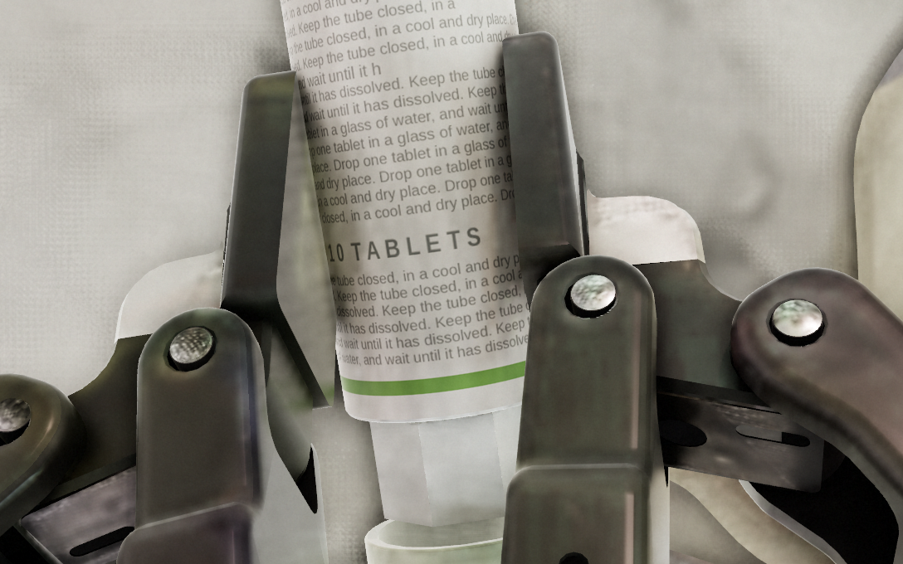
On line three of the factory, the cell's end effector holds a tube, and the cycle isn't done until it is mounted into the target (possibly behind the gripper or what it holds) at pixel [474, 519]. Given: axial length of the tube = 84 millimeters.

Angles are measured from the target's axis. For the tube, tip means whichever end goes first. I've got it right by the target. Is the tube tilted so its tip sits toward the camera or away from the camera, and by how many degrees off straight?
Tip away from the camera, 5°
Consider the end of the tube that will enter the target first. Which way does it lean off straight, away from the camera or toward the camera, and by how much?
Away from the camera, 5°
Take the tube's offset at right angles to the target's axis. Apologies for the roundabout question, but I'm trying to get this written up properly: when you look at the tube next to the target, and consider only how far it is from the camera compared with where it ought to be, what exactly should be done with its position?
Move it closer to the camera
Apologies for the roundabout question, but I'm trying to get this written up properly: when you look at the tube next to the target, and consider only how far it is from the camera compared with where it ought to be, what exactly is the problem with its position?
It's too far from the camera
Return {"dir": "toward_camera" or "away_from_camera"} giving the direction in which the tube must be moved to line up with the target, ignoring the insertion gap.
{"dir": "toward_camera"}
